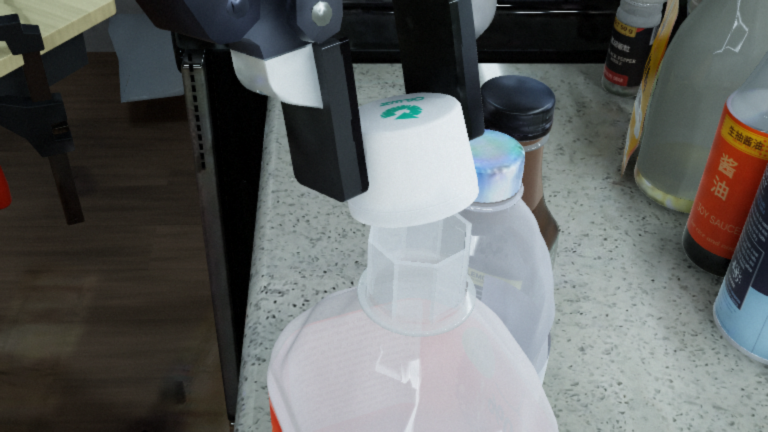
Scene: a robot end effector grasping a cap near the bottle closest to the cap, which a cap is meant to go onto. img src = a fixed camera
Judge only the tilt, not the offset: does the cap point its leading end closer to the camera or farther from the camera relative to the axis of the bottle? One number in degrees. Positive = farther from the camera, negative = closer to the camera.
-15
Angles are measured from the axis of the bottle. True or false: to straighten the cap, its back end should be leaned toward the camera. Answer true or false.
true
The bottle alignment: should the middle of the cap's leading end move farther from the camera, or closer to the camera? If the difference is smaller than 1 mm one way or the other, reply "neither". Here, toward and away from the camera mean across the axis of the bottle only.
neither
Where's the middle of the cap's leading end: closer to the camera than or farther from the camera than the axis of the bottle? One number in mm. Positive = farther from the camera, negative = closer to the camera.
0
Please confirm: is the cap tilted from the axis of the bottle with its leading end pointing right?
yes
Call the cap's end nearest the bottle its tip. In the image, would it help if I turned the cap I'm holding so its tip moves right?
No
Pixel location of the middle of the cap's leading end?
(413, 199)
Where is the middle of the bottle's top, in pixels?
(420, 232)
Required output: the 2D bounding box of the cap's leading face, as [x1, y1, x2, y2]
[350, 173, 478, 229]
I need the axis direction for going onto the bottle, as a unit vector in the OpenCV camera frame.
[-0.03, 0.77, 0.63]
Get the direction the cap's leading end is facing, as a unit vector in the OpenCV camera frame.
[0.18, 0.90, 0.40]
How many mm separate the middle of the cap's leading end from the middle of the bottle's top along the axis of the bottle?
10 mm
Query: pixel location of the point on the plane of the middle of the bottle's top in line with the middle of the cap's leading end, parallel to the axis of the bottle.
(411, 231)
